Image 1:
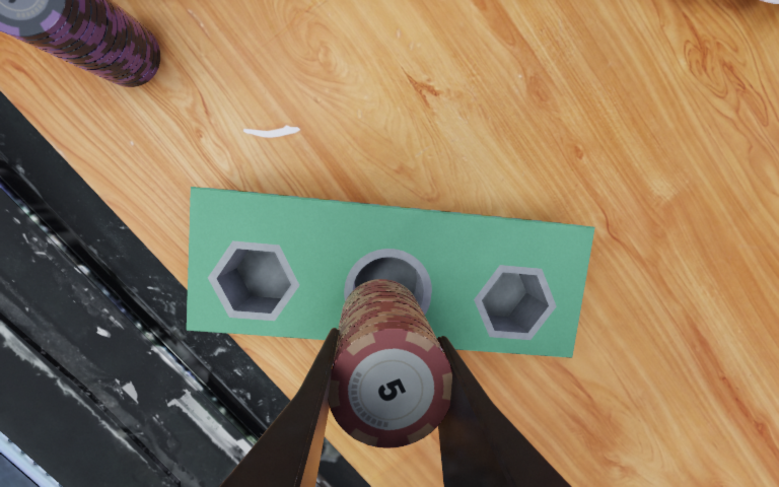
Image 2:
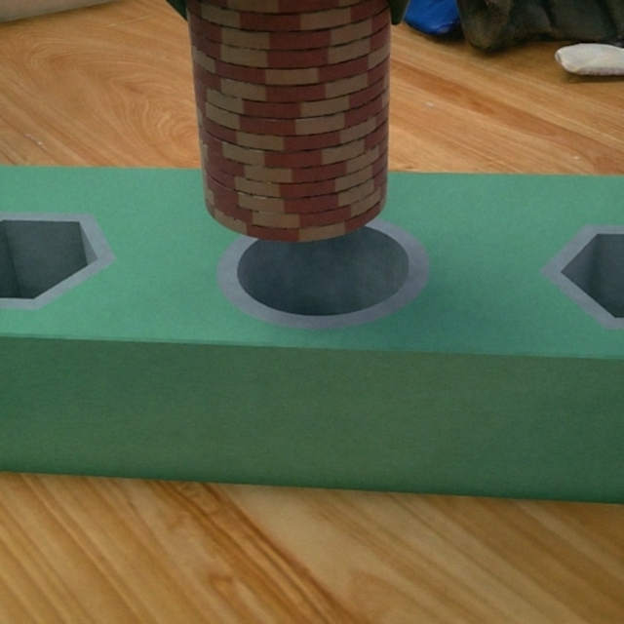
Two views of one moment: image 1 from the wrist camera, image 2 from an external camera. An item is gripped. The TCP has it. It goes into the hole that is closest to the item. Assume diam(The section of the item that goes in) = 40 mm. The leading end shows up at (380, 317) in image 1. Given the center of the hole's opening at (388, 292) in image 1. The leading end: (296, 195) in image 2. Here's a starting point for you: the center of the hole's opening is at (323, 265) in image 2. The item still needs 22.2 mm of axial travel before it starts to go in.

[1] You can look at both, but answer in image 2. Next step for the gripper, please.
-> Shift the item 5.2 mm right and 6.3 mm away from the camera. Then slide it straight in.
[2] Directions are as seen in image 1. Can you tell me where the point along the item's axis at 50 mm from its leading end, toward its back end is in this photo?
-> (387, 365)
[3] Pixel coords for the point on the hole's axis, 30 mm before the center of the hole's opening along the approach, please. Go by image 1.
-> (391, 309)
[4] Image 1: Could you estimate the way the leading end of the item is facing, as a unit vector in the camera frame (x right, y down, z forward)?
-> [-0.07, -0.12, 0.99]
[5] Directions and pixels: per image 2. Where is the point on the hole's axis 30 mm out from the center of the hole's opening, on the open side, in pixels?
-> (318, 148)
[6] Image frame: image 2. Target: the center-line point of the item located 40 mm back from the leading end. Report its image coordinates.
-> (289, 11)
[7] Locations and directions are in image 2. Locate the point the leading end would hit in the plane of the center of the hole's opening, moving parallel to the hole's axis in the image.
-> (301, 281)
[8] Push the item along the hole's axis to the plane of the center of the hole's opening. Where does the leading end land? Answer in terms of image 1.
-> (379, 304)
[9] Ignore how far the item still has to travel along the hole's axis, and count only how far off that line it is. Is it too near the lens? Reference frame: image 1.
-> No
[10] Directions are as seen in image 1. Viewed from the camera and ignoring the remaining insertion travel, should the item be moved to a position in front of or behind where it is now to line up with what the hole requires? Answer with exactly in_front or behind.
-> in_front
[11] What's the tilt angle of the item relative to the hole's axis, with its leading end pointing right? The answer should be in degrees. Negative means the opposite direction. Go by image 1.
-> -1
